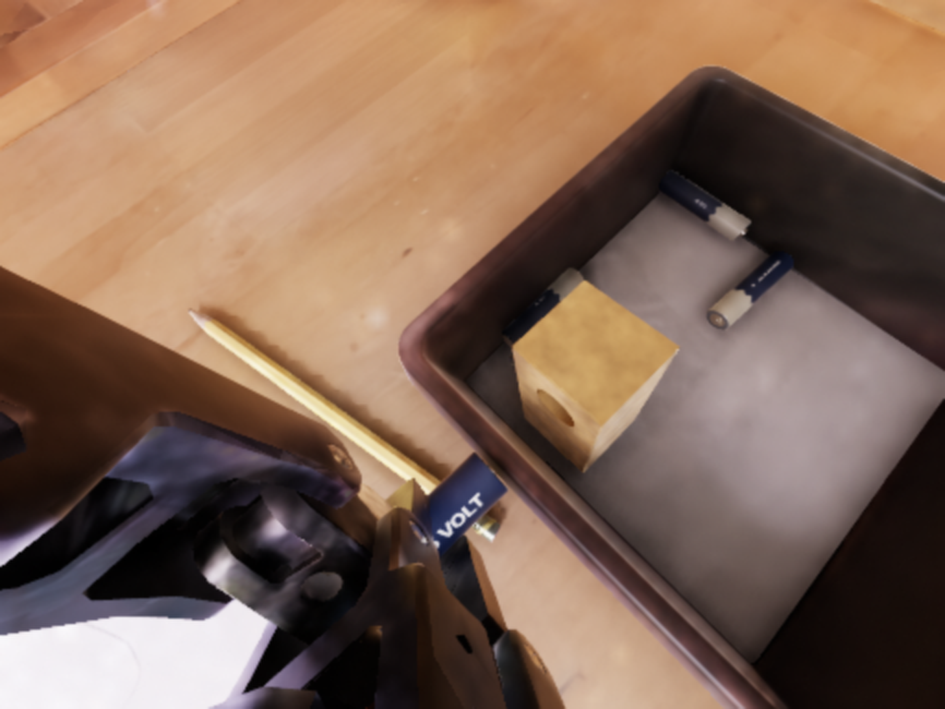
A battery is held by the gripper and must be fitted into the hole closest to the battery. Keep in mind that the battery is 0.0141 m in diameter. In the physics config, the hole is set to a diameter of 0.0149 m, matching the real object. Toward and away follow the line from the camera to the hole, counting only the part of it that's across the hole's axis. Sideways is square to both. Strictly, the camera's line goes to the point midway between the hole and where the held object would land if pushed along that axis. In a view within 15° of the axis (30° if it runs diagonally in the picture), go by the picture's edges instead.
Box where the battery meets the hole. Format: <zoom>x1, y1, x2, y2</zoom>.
<zoom>360, 350, 620, 610</zoom>
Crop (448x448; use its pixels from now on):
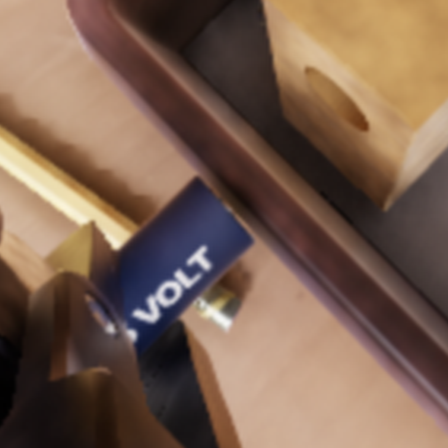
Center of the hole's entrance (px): (335, 98)
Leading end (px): (227, 207)
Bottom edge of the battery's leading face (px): (257, 241)
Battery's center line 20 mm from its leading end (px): (133, 296)
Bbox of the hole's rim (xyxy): [304, 65, 369, 131]
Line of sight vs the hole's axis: 76°
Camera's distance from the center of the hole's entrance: 12.4 cm
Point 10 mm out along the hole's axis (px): (294, 139)
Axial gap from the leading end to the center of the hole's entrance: 25.7 mm
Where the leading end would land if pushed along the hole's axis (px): (338, 97)
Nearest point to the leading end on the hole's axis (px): (226, 206)
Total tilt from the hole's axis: 2°
